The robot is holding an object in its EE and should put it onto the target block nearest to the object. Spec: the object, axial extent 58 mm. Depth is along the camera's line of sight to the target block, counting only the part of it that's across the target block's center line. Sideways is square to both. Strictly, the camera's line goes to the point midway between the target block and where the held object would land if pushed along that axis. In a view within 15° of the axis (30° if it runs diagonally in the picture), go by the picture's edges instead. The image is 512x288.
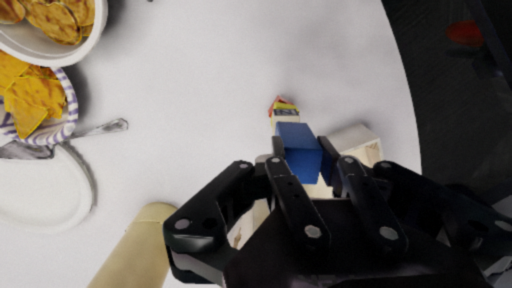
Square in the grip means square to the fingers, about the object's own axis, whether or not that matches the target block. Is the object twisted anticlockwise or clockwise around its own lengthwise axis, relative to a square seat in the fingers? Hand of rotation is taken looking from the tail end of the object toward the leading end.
Clockwise

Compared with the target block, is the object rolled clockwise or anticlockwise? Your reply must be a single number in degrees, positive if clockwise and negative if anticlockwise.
4

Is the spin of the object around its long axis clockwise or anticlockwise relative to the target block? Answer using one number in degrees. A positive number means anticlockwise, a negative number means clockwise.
-4

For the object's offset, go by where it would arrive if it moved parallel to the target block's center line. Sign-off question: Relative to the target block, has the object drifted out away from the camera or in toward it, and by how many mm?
In toward the camera, 9.0 mm

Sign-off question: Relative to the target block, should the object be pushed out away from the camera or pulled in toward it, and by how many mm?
Out away from the camera, 9.0 mm
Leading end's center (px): (289, 136)
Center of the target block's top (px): (286, 127)
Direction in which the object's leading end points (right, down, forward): [0.01, -0.41, 0.91]
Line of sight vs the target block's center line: 21°
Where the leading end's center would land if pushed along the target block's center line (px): (284, 120)
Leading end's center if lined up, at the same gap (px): (292, 144)
